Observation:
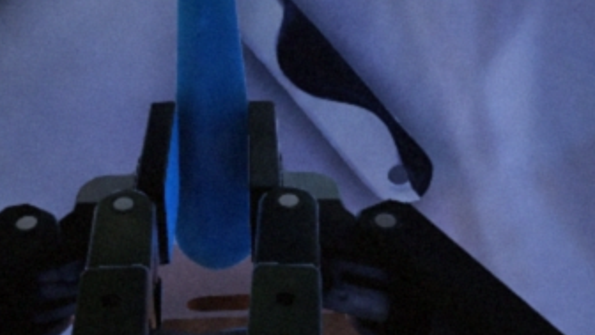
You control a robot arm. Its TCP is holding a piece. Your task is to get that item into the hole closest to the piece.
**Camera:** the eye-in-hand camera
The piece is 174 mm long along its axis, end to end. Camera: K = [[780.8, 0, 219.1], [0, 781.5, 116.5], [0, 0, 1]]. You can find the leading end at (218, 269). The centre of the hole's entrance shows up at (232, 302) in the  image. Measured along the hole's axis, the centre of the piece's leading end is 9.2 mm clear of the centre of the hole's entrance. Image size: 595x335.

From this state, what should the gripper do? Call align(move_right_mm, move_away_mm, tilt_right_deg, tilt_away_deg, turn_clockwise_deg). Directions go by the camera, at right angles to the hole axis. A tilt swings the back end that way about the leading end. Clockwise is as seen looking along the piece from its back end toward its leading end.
align(3.2, -0.6, -1, 4, 0)
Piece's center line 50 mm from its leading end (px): (210, 85)
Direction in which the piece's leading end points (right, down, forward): [0.04, 0.97, 0.24]
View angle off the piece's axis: 65.2°
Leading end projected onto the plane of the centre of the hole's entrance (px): (220, 302)
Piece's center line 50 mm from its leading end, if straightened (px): (205, 83)
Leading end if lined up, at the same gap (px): (230, 269)
